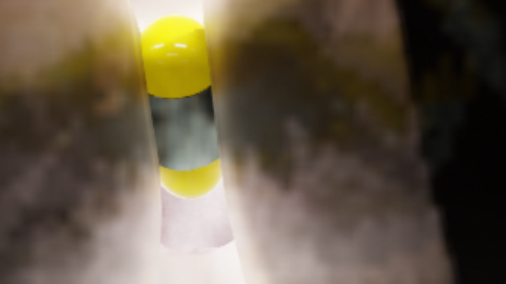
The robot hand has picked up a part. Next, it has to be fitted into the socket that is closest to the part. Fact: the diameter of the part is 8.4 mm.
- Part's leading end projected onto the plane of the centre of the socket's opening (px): (198, 230)

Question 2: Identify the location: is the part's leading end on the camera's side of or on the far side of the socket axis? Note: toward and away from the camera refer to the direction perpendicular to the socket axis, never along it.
Camera's side

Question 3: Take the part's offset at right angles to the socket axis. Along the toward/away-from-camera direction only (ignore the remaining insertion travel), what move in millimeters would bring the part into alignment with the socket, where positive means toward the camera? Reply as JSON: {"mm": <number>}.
{"mm": -3.3}
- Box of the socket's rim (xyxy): [142, 171, 254, 251]
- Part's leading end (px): (193, 189)
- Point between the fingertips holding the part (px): (176, 83)
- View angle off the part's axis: 48.4°
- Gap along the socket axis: 6.1 mm
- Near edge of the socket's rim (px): (203, 251)
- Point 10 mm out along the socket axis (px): (189, 142)
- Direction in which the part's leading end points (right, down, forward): [0.11, 0.86, 0.49]
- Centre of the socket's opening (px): (197, 209)
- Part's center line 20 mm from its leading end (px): (172, 35)
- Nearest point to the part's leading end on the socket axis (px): (192, 169)

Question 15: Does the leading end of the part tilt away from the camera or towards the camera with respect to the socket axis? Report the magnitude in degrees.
Towards, 0.6°
